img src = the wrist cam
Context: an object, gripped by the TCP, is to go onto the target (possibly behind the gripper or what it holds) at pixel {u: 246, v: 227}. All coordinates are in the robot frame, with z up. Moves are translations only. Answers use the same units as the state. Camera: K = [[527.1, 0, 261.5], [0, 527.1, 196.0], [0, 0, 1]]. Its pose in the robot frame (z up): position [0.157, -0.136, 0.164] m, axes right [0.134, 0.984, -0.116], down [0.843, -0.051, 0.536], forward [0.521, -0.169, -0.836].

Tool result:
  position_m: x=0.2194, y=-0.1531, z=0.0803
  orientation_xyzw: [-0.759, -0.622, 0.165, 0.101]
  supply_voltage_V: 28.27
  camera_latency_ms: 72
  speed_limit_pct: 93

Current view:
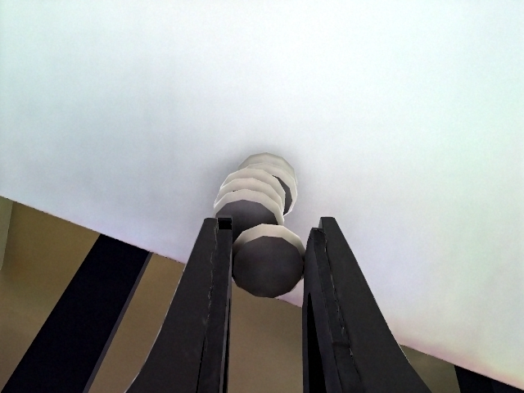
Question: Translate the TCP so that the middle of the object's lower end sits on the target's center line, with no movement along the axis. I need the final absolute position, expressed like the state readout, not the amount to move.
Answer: x=0.2172, y=-0.1585, z=0.0803
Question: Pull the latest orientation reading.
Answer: [-0.759, -0.622, 0.165, 0.101]
